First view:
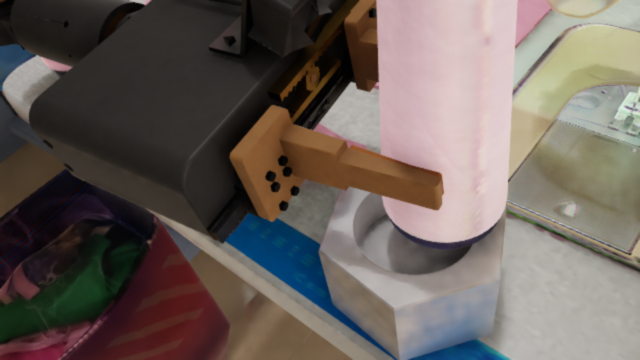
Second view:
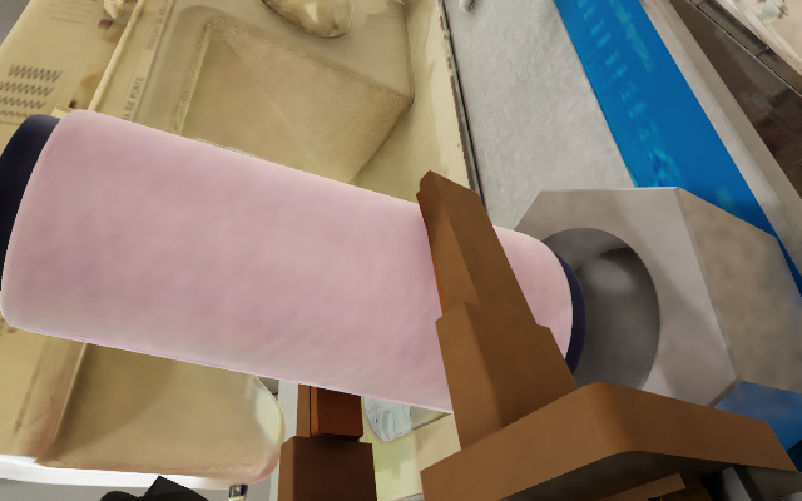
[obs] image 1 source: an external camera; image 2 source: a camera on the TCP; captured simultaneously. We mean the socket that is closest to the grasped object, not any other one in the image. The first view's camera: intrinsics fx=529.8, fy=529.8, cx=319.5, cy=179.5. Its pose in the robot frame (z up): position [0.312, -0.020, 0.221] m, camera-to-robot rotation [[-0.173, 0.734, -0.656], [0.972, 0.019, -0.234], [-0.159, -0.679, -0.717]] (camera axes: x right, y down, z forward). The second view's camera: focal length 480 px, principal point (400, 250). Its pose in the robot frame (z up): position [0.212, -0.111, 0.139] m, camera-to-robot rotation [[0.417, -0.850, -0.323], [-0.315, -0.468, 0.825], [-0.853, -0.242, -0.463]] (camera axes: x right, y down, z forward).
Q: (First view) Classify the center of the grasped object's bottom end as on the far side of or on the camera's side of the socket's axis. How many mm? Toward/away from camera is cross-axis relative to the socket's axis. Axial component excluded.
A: far side, 9.2 mm

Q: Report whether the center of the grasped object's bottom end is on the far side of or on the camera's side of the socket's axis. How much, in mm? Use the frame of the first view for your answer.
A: far side, 9.2 mm

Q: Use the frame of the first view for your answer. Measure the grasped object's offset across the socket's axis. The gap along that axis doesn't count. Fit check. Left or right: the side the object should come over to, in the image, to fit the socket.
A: Left

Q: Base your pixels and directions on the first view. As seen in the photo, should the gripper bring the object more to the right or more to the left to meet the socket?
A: It should bring it more to the left.
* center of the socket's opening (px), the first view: (413, 222)
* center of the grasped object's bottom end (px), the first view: (442, 204)
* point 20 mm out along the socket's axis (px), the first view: (411, 190)
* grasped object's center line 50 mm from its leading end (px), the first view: (443, 114)
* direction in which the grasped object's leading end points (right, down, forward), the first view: [0.16, 0.67, 0.72]
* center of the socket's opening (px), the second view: (562, 325)
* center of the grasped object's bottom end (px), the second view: (516, 328)
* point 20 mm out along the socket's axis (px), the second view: (502, 310)
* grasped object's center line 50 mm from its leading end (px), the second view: (355, 289)
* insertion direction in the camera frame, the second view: [0.85, 0.24, 0.46]
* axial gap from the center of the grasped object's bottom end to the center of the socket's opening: 0.8 mm
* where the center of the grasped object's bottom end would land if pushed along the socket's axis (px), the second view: (519, 328)
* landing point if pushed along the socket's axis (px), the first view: (442, 205)
